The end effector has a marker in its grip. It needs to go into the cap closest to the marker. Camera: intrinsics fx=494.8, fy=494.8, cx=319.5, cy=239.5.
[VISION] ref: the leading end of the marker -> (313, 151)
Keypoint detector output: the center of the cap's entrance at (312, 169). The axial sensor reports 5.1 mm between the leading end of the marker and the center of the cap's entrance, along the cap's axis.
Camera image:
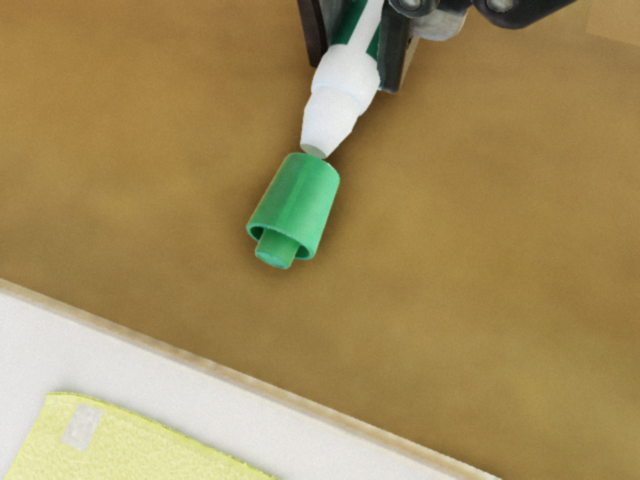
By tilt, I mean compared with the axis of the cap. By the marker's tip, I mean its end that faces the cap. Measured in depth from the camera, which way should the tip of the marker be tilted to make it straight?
Toward the camera
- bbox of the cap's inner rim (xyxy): [287, 153, 337, 184]
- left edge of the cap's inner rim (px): (288, 158)
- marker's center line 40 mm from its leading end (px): (369, 32)
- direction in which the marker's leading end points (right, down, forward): [-0.40, 0.90, -0.18]
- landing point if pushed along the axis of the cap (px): (306, 166)
